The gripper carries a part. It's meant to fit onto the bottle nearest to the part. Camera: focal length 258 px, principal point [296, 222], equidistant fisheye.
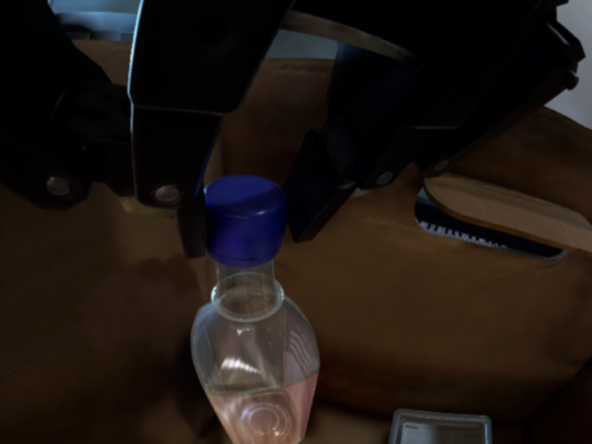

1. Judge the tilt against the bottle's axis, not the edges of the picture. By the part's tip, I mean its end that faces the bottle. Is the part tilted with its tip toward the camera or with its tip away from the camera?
It's tilted 10° with its tip away from the camera.
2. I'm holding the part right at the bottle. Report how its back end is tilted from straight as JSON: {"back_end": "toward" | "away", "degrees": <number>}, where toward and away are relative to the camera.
{"back_end": "toward", "degrees": 10}
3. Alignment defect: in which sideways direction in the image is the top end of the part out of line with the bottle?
Right
